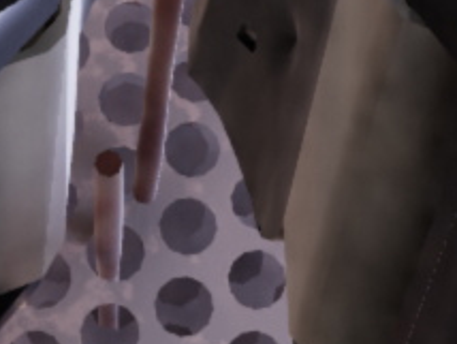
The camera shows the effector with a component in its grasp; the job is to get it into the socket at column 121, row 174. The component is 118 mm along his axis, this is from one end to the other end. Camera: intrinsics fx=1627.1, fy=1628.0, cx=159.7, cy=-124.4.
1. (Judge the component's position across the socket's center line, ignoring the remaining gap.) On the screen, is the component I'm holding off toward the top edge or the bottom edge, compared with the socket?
bottom
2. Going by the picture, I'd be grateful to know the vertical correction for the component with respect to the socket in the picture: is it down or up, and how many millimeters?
Up, 3.3 mm
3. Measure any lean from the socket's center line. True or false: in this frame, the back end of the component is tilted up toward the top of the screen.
True
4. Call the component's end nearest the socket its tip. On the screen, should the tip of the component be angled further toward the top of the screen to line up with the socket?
Yes
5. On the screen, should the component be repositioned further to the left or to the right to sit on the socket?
It should be repositioned further to the left.
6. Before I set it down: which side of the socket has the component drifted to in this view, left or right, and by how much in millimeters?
Right, 3.2 millimeters
